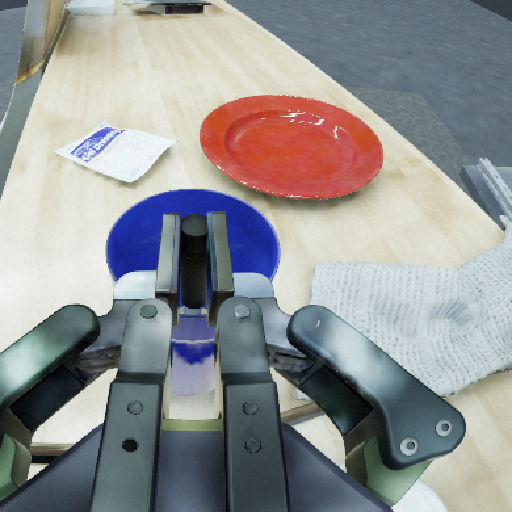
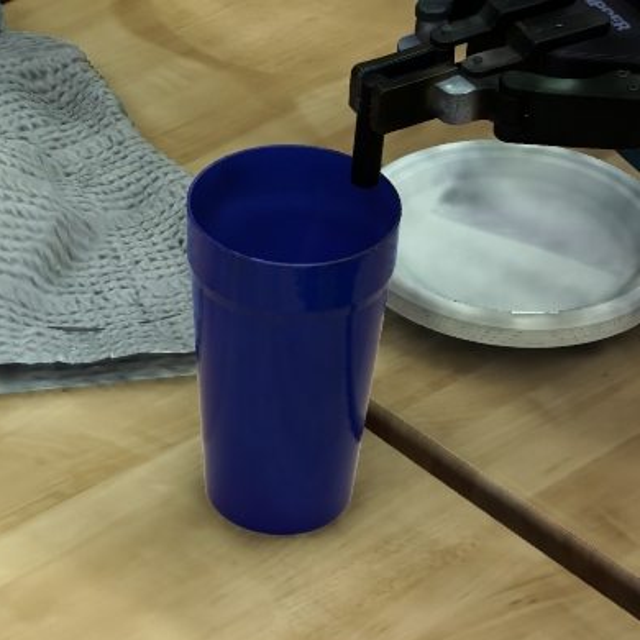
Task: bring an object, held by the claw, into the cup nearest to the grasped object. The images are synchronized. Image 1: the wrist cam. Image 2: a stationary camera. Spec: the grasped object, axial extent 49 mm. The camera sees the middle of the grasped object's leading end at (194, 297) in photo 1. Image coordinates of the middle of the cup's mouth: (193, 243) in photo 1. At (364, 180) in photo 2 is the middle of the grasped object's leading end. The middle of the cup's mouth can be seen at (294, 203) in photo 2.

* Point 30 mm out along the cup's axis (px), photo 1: (195, 198)
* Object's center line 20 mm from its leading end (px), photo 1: (195, 271)
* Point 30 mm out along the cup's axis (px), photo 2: (297, 141)
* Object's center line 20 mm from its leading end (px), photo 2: (369, 139)
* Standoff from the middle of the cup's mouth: 0.07 cm
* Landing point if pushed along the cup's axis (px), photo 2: (364, 181)
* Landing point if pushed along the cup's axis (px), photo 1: (194, 298)
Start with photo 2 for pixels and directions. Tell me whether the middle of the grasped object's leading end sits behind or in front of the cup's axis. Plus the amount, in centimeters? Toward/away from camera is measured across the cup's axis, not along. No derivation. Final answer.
Behind, 1.86 cm
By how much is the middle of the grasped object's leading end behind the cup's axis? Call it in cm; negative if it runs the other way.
1.86
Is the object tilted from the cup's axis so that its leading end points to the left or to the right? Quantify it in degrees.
Left, 2°
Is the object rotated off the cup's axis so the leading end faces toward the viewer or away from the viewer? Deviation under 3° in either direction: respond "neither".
neither
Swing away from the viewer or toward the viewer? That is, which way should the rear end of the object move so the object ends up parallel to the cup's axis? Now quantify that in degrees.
0°
